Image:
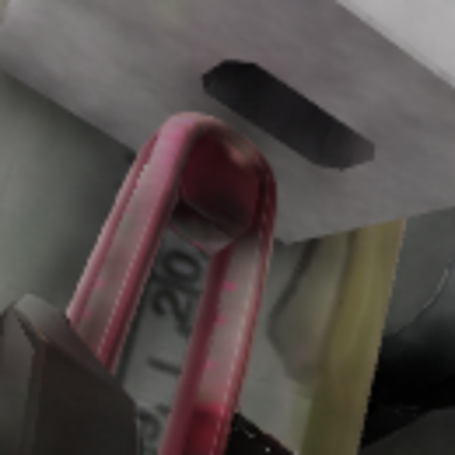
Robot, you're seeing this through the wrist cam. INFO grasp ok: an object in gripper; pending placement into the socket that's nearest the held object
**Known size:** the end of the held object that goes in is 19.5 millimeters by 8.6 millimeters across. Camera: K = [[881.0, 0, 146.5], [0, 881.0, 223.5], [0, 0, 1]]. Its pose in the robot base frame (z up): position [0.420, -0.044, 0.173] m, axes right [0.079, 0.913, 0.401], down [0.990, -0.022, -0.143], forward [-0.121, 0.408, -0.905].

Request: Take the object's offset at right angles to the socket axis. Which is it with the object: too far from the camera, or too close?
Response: Too far from the camera, 5.0 mm.
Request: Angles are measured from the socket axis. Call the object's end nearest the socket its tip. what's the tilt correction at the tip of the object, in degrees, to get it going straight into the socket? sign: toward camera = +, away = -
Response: +23°
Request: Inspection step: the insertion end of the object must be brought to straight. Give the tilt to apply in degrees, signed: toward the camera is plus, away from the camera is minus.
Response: 23°
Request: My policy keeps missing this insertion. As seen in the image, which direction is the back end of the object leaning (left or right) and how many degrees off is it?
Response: Right, 5 degrees
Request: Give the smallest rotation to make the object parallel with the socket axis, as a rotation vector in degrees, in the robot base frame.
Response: [12, 20, 4]
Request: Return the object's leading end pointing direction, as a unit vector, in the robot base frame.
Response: [-0.75, 0.53, -0.40]
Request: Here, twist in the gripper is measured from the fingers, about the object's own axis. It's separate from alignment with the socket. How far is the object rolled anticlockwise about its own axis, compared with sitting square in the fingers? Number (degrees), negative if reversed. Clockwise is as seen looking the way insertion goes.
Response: -1
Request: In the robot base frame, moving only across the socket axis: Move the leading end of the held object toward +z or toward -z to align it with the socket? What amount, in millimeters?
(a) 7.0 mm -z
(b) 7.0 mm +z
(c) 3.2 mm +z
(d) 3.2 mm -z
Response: b
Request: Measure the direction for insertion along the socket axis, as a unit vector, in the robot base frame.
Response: [-0.86, 0.51, 0.00]
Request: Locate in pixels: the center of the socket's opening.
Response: (288,118)
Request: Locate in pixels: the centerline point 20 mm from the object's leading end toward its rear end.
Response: (187,251)
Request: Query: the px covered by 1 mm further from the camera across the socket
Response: 3.8
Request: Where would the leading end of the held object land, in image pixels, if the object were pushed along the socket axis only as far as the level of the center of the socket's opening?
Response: (234,115)
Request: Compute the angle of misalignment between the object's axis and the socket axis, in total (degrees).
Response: 24°
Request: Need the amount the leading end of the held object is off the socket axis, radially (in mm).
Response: 8.1 mm
